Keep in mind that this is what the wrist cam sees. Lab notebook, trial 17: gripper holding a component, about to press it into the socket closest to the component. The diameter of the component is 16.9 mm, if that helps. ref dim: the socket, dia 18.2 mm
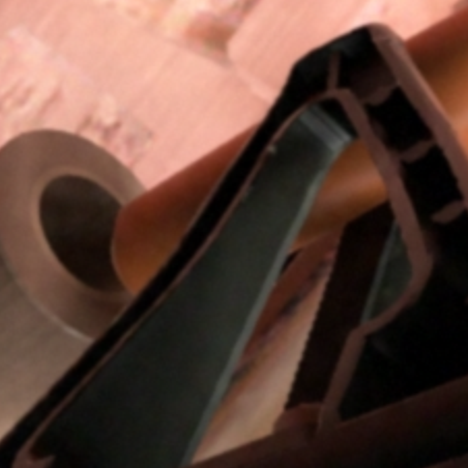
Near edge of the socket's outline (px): (55, 257)
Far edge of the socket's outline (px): (125, 210)
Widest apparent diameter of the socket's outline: 133 px
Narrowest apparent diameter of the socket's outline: 83 px
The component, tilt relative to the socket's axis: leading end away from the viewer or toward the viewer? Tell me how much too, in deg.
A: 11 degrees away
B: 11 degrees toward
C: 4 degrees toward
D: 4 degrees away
C
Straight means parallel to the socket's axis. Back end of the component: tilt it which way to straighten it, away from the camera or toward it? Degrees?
Toward the camera, 4°
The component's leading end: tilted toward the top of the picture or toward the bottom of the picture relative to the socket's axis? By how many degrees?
Up, 5 degrees
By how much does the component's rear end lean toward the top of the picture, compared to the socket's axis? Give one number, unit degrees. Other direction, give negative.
-5
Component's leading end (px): (133, 268)
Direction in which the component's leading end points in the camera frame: [-0.82, 0.50, 0.27]
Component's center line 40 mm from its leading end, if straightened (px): (355, 109)
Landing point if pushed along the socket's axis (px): (120, 277)
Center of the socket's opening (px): (92, 232)
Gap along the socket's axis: 2.5 mm
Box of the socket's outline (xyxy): [39, 174, 142, 292]
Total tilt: 7 degrees
